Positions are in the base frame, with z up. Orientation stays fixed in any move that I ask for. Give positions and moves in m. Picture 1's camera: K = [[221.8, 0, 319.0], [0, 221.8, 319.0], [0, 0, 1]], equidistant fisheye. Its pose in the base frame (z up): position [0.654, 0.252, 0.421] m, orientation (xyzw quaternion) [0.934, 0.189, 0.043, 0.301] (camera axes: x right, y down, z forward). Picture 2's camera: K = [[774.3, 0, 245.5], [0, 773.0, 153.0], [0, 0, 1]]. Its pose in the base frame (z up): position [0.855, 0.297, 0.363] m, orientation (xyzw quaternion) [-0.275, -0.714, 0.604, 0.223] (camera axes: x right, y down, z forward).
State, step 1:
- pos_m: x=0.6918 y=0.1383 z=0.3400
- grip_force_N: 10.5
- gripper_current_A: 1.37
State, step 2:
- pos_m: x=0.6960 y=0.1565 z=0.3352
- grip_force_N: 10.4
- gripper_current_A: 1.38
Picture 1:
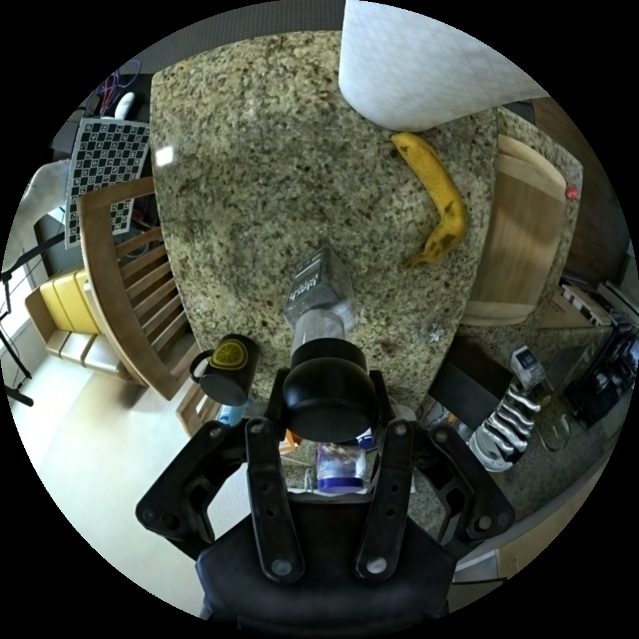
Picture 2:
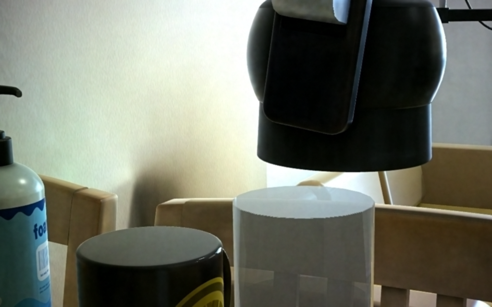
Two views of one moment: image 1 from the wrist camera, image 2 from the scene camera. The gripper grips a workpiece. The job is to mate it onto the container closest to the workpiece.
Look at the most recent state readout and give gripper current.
1.38 A

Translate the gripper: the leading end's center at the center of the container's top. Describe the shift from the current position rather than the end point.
x=-0.0006 y=-0.0161 z=-0.0155

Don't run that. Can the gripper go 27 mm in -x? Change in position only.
x=-0.0270 y=0.0000 z=0.0000

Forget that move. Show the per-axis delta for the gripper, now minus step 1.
x=0.0042 y=0.0182 z=-0.0048
